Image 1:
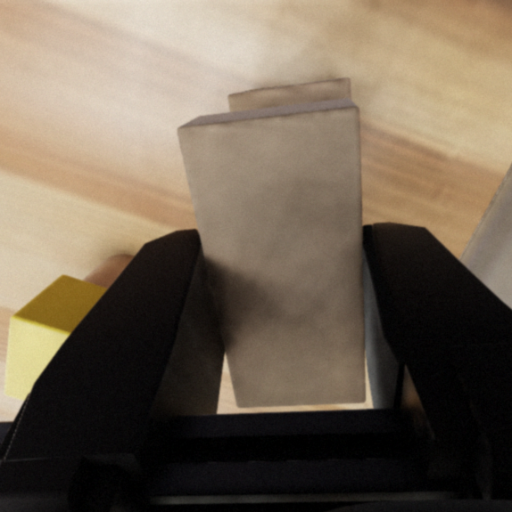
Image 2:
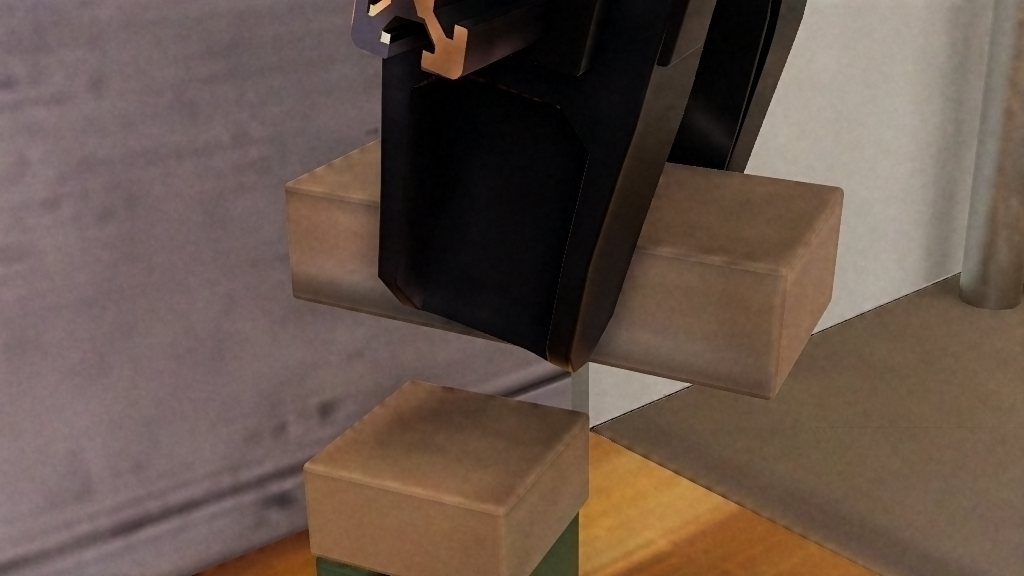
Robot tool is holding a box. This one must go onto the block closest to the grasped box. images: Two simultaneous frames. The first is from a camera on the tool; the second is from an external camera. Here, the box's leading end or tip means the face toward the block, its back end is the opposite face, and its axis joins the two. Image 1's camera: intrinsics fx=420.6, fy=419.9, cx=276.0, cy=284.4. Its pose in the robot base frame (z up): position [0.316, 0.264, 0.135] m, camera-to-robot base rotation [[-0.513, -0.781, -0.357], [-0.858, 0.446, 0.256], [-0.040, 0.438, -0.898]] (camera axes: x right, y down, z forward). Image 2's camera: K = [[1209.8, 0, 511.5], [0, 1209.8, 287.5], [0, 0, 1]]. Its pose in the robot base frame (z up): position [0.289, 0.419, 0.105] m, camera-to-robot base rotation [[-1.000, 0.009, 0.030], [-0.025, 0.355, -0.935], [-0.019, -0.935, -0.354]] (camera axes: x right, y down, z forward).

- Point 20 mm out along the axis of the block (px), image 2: (445, 300)
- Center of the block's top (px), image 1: (294, 151)
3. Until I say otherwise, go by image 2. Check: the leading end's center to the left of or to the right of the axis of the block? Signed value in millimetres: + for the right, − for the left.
14.5
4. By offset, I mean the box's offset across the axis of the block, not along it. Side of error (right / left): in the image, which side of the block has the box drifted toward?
Right
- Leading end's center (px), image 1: (289, 254)
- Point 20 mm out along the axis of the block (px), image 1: (294, 166)
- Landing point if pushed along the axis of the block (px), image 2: (562, 472)
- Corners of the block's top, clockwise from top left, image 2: (297, 464), (409, 376), (593, 411), (504, 512)
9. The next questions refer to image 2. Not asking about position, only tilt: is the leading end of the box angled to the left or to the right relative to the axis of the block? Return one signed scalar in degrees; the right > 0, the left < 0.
-1
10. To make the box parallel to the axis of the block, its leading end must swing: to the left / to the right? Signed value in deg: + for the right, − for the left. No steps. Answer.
1
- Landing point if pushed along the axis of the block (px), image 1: (290, 221)
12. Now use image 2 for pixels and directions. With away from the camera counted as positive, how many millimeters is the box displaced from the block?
-10.6 mm
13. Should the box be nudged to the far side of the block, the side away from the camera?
Yes
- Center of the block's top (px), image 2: (451, 436)
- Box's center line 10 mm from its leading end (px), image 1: (287, 275)
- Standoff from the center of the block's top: 23.6 mm
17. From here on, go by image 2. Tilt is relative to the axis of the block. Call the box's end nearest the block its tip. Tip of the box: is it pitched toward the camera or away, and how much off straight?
Away, 3°
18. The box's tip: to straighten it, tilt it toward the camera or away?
Toward, by 3°.
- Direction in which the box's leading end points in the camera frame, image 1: [0.07, -0.48, 0.88]
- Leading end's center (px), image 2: (561, 301)
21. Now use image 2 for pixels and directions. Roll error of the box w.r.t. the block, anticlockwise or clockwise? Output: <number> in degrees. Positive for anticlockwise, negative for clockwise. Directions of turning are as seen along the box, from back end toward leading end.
-1
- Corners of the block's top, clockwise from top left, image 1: (225, 93), (352, 76), (357, 204), (245, 216)
